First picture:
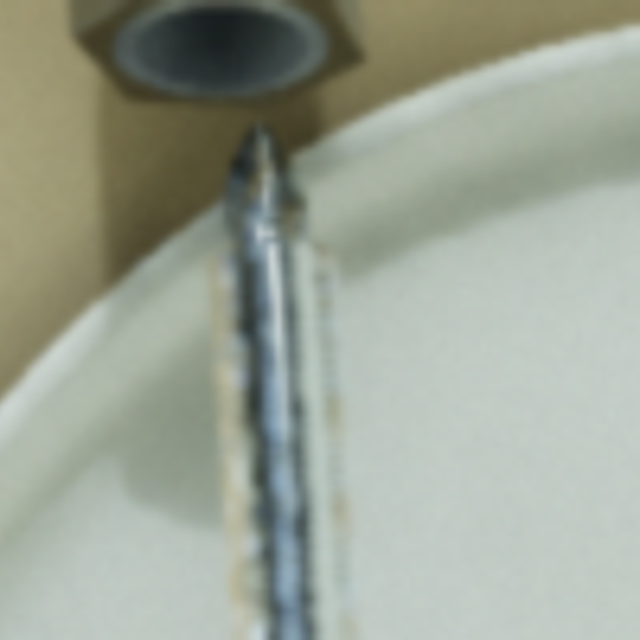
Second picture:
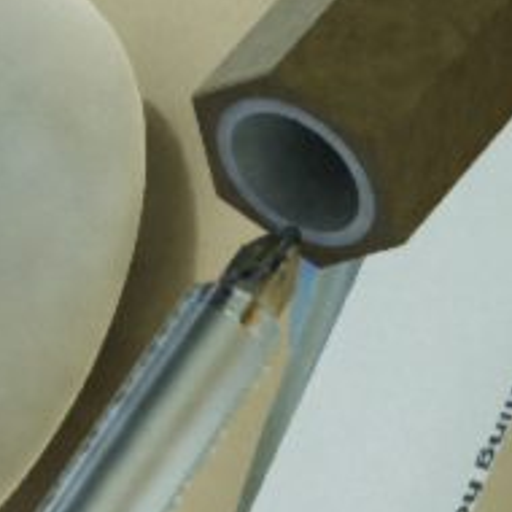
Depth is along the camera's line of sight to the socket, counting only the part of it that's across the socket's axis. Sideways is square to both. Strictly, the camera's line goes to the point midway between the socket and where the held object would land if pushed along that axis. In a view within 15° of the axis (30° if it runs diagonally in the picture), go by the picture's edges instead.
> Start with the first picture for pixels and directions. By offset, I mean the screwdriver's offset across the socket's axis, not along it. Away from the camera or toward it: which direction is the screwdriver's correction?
Toward the camera.
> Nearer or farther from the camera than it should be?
farther
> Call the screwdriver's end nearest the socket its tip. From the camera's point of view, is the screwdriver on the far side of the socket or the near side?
The far side
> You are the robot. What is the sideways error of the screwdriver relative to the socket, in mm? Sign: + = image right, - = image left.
+2 mm
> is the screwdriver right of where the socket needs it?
yes
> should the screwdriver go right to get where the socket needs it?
no
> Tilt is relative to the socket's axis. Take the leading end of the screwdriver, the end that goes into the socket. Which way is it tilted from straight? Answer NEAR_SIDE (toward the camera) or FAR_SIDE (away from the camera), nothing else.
NEAR_SIDE
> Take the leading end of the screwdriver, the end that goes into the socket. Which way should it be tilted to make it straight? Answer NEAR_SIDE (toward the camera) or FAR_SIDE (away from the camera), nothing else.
FAR_SIDE
